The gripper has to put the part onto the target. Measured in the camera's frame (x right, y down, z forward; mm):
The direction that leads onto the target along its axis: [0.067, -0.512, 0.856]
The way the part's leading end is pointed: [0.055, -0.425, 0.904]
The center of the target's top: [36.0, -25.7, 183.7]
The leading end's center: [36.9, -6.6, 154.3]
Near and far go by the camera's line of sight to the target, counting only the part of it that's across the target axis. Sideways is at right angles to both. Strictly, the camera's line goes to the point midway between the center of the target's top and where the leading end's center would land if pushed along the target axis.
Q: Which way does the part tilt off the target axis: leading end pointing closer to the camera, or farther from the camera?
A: Farther
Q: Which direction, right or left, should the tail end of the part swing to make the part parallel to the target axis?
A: Left
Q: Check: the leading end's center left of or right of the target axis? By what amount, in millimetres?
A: Right, 2.5 mm
